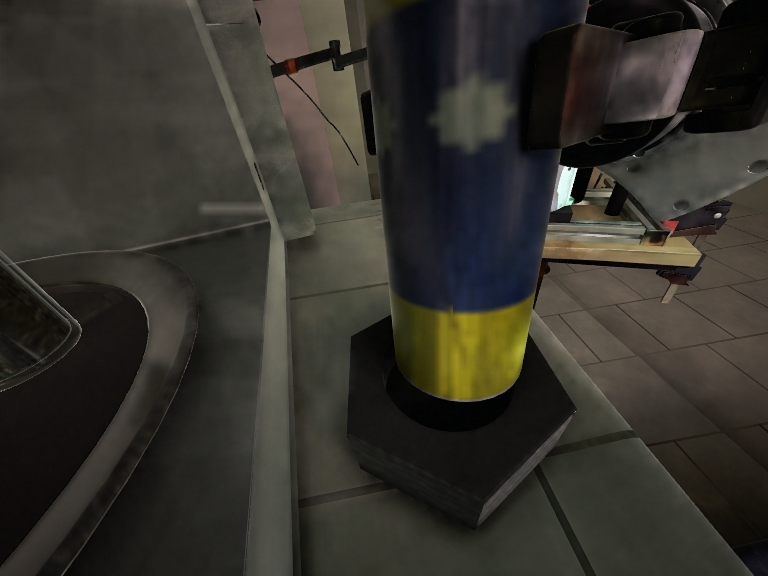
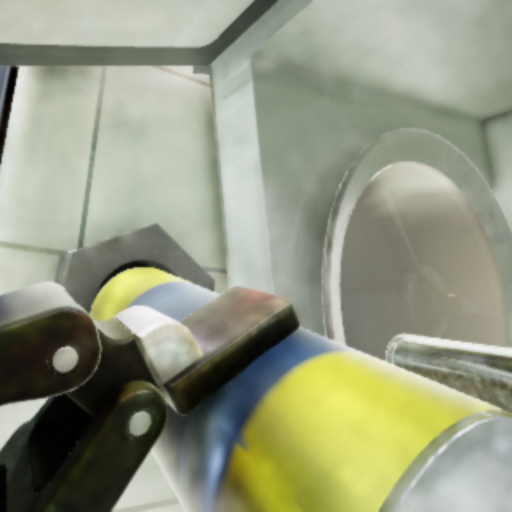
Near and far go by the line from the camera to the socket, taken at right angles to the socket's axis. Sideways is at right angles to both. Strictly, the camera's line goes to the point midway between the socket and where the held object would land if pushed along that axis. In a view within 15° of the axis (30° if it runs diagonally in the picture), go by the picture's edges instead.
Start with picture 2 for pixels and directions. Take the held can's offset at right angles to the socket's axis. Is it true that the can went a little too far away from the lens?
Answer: No
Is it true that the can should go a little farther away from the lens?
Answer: Yes
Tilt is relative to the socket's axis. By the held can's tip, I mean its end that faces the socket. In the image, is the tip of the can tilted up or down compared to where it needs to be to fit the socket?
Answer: up
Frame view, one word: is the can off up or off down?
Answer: down
